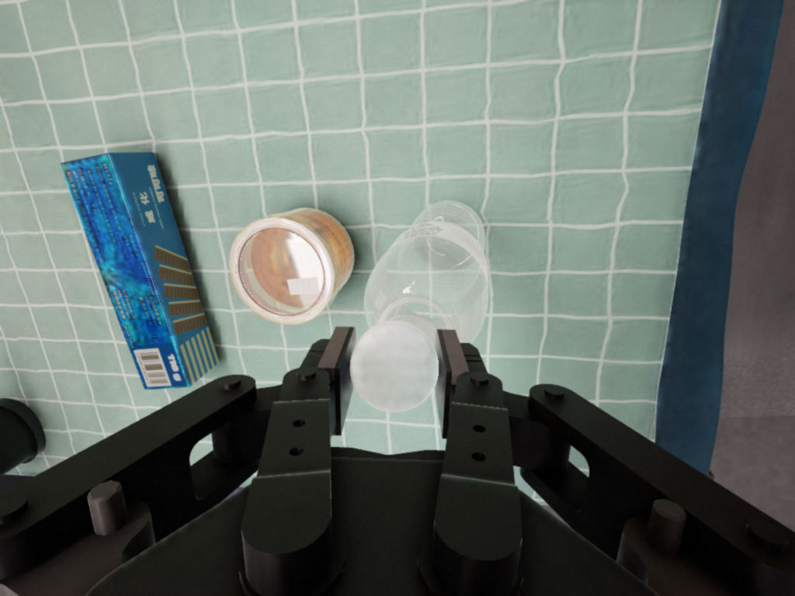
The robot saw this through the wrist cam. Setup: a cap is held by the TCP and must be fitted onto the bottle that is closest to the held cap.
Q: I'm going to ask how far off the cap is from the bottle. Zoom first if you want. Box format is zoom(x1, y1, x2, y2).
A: zoom(340, 280, 480, 420)
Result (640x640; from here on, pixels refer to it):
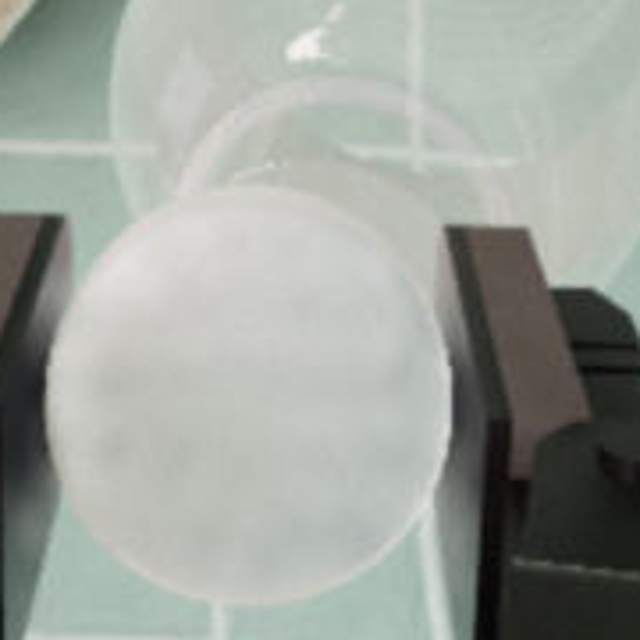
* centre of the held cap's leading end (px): (249, 374)
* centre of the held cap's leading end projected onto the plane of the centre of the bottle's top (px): (267, 329)
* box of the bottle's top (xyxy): [163, 160, 477, 447]
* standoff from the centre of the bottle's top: 8 mm
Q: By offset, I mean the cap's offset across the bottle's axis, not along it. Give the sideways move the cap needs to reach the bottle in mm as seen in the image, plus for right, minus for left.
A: +3 mm
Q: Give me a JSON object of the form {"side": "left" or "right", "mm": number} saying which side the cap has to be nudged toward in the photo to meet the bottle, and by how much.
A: {"side": "right", "mm": 3}
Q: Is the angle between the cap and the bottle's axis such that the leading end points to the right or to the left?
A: left
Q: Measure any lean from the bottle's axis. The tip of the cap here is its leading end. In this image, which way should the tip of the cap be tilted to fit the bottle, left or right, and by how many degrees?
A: Right, 4 degrees
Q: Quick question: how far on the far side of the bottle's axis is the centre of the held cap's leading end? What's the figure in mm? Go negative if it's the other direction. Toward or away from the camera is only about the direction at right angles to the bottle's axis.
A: 4
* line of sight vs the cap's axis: 10°
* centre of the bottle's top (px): (318, 307)
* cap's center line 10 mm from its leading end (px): (248, 397)
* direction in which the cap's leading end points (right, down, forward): [0.00, -0.03, 1.00]
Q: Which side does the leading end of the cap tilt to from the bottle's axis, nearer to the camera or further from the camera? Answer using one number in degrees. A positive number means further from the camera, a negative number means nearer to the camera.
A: 20
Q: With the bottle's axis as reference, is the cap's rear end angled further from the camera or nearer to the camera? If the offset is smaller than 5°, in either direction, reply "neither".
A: nearer
